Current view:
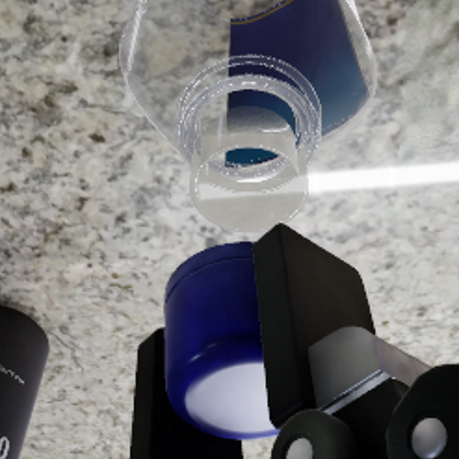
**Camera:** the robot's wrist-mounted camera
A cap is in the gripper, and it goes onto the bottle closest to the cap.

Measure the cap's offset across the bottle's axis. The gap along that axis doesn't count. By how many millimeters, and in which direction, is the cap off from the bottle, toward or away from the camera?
13.4 mm away from the camera
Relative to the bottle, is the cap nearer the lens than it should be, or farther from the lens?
Farther
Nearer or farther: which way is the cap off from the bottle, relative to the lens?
Farther
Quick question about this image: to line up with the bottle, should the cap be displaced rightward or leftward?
It should be displaced rightward.
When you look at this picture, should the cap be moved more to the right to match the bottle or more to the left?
right
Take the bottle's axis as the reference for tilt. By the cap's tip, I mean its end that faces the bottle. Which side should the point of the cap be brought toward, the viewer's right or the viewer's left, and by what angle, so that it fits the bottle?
The viewer's right, 5°
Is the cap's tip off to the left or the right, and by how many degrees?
The left, 5°
